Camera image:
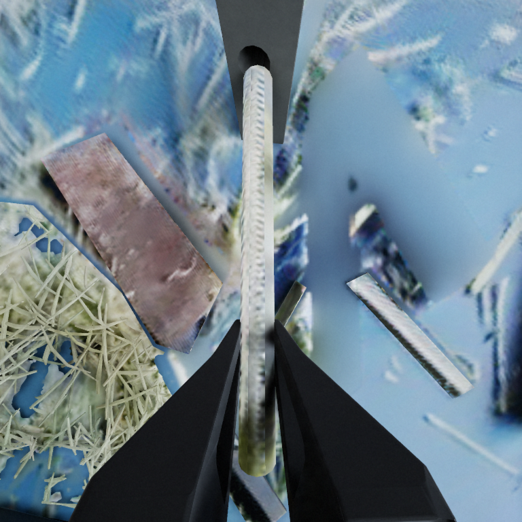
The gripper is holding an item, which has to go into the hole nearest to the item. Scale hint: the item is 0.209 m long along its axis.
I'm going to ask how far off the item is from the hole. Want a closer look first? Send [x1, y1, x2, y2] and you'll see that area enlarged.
[150, 40, 320, 210]
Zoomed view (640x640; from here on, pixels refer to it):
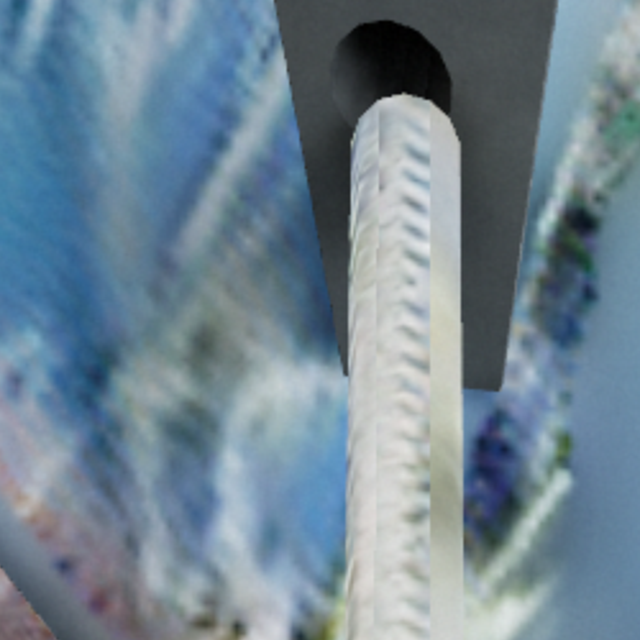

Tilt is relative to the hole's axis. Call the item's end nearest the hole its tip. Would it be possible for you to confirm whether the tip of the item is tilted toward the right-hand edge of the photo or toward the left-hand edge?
It is tilted toward the left-hand edge.

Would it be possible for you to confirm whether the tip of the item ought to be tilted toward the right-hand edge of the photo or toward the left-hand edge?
It ought to be tilted toward the right-hand edge.

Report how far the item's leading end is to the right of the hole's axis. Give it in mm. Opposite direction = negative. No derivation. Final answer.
+3.5

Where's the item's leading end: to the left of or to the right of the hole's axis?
right

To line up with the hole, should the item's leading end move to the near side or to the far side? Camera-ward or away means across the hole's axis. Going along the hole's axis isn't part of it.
near side

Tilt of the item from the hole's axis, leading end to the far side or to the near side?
far side

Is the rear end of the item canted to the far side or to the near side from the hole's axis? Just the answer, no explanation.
near side
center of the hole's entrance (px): (391, 89)
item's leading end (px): (405, 154)
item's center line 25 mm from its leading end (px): (405, 288)
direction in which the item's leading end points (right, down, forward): [0.00, -0.99, 0.14]
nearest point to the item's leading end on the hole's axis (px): (389, 104)
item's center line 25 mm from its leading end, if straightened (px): (388, 299)
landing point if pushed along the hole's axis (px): (407, 140)
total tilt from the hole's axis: 9°
